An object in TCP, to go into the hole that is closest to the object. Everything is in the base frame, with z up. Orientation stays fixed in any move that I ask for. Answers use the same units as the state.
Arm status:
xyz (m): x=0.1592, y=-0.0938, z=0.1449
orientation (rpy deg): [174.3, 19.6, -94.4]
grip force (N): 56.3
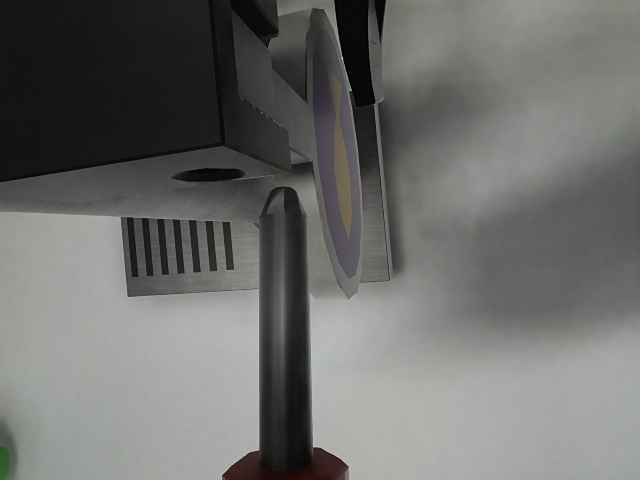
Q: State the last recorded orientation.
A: [174.3, 19.6, -94.4]
